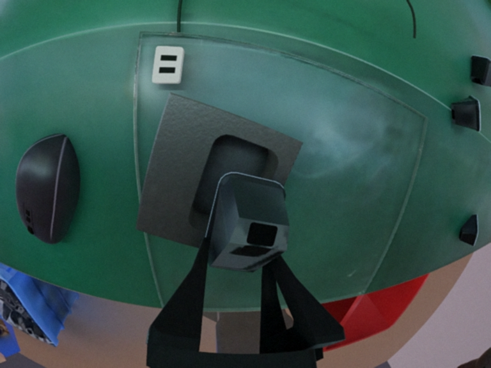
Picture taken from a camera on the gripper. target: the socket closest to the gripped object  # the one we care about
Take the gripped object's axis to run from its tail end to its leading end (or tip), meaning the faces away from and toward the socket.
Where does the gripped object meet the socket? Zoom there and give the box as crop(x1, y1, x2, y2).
crop(80, 30, 350, 300)
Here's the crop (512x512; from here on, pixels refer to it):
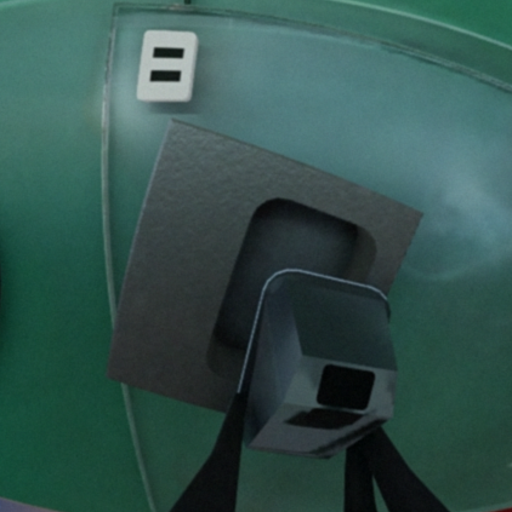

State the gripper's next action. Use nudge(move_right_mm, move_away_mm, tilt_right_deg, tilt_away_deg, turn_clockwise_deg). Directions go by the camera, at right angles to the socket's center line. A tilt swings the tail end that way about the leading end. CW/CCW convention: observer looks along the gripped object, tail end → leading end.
nudge(-1.8, -22.4, 1, -1, 6)

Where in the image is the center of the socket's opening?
x=288, y=307

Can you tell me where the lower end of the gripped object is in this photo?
x=306, y=365

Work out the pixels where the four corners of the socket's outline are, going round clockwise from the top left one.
x=261, y=189, x=385, y=235, x=310, y=401, x=200, y=372

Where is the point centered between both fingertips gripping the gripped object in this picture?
x=299, y=409

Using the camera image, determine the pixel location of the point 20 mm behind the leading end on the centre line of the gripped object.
x=313, y=397

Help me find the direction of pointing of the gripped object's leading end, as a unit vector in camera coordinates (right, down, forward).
[-0.12, -0.37, 0.92]

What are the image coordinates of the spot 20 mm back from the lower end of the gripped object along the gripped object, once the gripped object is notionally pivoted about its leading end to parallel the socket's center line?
x=314, y=396

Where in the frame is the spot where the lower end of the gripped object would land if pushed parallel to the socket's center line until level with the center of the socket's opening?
x=305, y=360
